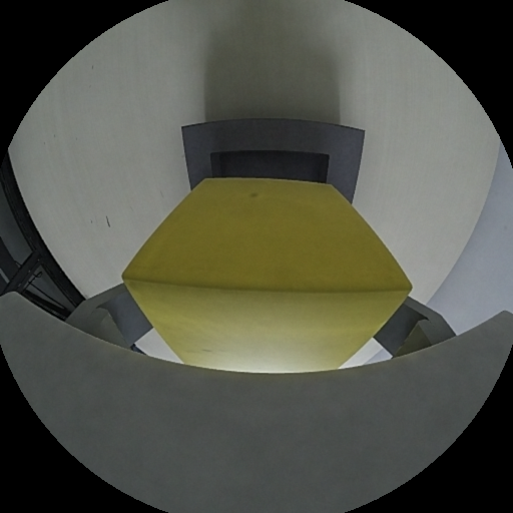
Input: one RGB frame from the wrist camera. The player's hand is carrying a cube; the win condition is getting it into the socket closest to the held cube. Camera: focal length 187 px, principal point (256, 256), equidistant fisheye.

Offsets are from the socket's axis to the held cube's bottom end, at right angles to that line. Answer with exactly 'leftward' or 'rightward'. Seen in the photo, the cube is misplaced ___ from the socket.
leftward
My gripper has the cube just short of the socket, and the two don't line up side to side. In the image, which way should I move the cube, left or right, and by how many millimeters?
Right, 1.7 mm
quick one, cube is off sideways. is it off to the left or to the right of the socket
to the left
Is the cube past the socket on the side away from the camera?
Yes
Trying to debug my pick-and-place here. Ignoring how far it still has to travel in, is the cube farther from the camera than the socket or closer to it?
Farther
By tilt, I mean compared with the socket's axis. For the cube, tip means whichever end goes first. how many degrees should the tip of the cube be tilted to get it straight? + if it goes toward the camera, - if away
+2°
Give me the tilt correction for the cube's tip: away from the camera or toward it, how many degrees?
Toward the camera, 2°
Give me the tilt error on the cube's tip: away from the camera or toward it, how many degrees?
Away from the camera, 2°
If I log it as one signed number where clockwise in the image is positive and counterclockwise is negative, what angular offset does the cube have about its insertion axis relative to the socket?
2°
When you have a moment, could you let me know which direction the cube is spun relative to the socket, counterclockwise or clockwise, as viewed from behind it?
Clockwise
